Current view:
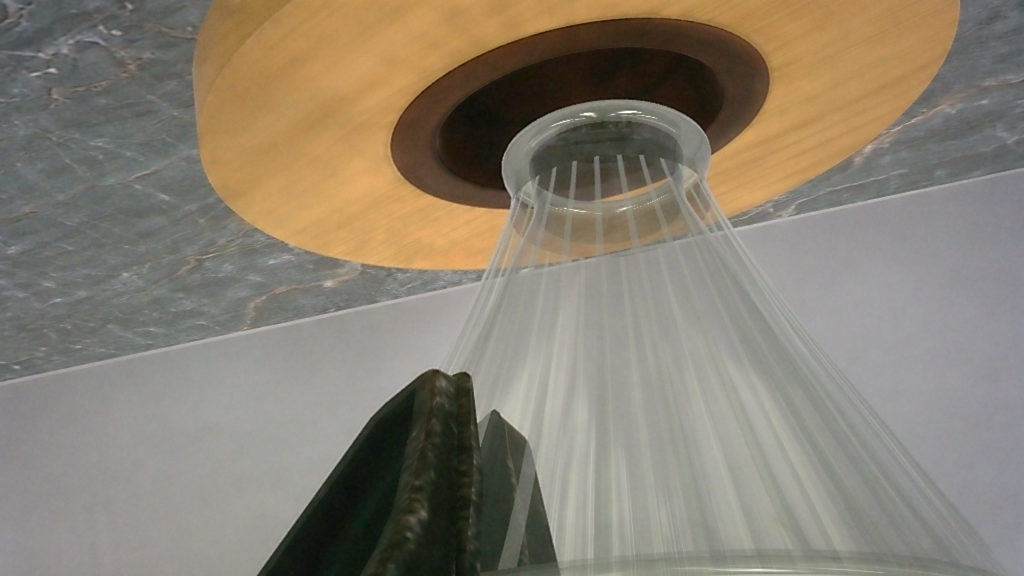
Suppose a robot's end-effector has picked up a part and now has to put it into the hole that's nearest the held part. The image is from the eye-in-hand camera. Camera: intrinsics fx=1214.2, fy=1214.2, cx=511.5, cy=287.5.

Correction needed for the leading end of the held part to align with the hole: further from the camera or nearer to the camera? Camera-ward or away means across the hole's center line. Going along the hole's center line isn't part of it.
nearer
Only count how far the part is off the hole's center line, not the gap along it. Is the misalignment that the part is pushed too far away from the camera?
Yes
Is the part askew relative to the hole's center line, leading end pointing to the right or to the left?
right
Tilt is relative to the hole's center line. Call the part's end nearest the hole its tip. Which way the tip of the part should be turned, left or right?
It should be turned to the left.
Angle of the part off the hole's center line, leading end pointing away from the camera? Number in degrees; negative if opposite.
8
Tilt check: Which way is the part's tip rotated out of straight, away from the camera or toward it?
The tip is rotated 8° away from the camera.
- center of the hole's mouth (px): (580, 127)
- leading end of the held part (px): (605, 157)
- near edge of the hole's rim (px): (564, 56)
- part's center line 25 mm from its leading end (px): (617, 295)
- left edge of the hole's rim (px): (440, 159)
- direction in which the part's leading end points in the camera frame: [-0.04, -0.89, 0.46]
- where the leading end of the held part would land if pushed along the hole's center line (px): (599, 130)
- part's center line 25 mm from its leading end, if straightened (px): (636, 301)
